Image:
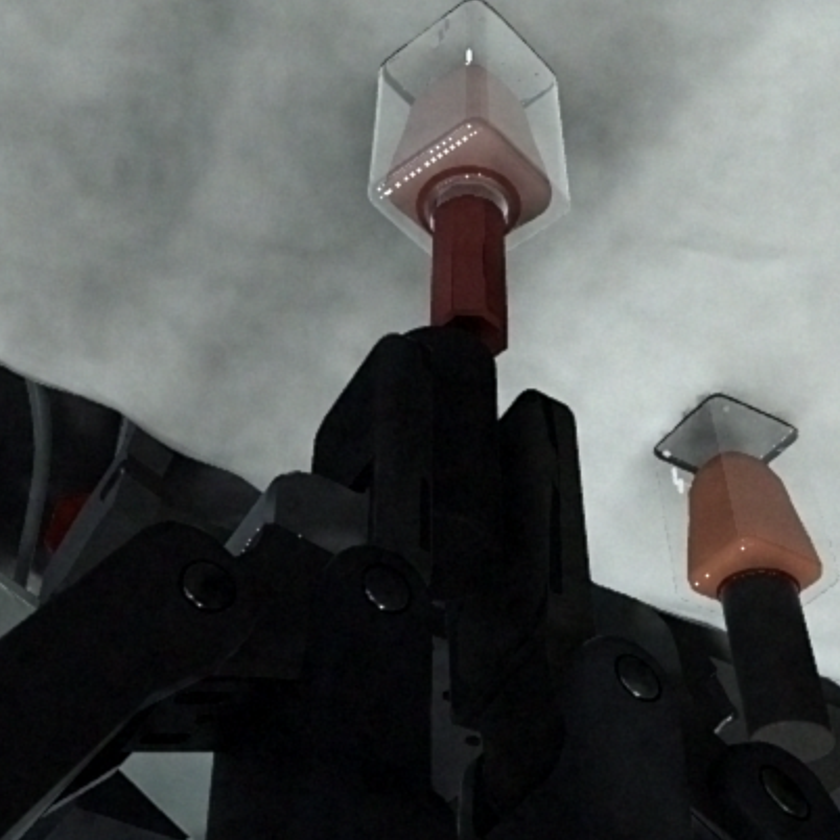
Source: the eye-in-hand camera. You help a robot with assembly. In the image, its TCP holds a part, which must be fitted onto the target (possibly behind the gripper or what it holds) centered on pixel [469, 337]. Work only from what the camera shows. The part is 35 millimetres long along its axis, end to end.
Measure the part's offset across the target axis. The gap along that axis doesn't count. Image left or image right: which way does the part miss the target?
Image left
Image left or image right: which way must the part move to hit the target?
Image right
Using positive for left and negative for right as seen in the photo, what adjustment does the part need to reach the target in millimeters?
-4.5 mm
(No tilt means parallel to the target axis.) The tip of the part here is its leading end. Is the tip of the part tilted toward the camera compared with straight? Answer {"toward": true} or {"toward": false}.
{"toward": false}
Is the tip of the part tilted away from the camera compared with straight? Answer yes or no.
yes
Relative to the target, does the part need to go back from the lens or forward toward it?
Back from the lens, 3.2 mm.
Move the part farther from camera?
Yes
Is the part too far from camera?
No
